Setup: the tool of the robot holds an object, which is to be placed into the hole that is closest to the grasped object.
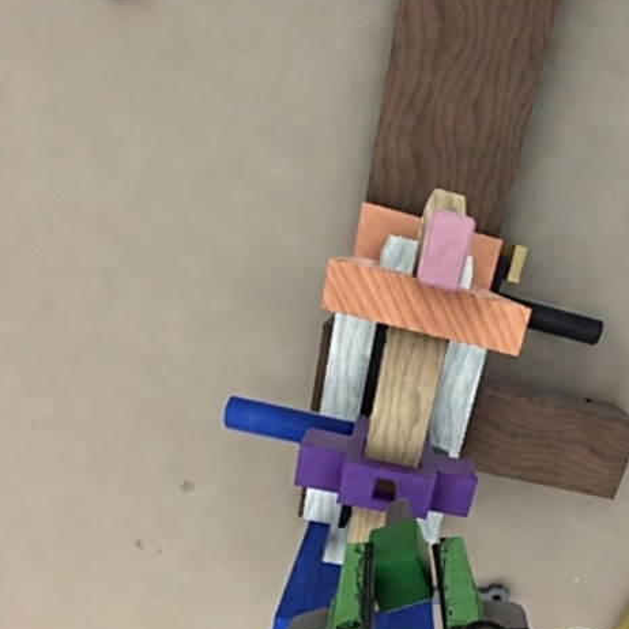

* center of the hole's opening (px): (386, 491)
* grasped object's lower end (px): (400, 506)
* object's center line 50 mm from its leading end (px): (399, 582)
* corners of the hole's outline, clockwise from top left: (376, 478), (400, 482), (395, 504), (371, 499)
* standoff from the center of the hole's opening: 17 mm
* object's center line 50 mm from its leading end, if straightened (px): (398, 583)
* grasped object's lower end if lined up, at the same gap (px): (384, 510)
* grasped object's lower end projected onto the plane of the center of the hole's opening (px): (401, 487)

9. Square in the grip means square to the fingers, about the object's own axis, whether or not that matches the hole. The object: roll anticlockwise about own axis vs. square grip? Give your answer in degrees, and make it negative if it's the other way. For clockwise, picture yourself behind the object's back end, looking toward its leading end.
17

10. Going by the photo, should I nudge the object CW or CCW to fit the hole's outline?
Nudge it 30° CW.

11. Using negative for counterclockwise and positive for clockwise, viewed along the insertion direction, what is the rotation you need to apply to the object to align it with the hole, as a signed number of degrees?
+30°

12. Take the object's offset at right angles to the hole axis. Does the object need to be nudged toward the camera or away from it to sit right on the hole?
Away from it
